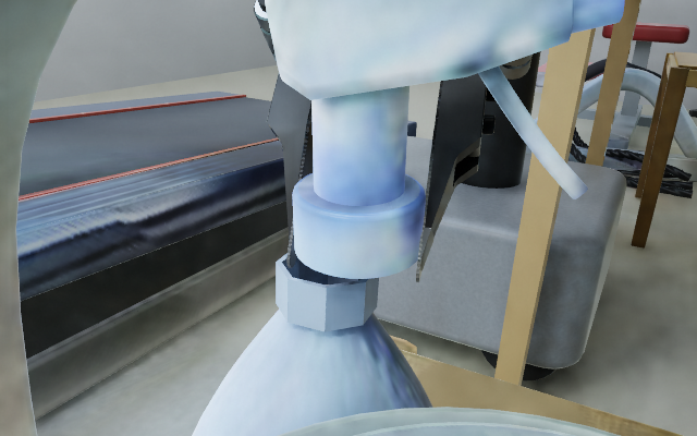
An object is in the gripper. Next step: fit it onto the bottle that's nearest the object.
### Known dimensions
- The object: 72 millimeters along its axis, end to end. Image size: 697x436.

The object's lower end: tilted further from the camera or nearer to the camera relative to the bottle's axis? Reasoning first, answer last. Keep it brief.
If it were straight, the object would be seen about 67° from end-on
It's seen about 62° from end-on
Its upper end leans 67 - 62 = 5° nearer to the camera, so its lower end points further from the camera
Answer: further
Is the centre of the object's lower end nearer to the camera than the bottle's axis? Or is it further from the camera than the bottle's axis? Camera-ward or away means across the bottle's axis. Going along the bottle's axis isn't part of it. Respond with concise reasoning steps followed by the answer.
Lower end at [358, 245], bottle at [327, 264]
Gap along the axis ≈ 6.7 mm
Pushed straight on, it lands at [356, 269]
Its miss has a component of 4.1 px nearer to the camera
Scale that way ≈ 1.67 px/mm
Offset = 4.1 / 1.67 = 2.5 mm
Answer: nearer
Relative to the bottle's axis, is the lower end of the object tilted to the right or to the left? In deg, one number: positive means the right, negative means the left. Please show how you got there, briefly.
Lower end at [358, 245]
50 mm back along its center line: [361, 43]
If it were straight, that would be at [369, 40]
The difference has a component of 8.5 px to the left
At about 4.53 px/mm, that's 8.5 / 4.53 = 1.9 mm
Its upper end leans asin(1.9 / 50) = 2° that way, so its lower end points to the right
Answer: 2
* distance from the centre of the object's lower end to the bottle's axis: 8.0 mm
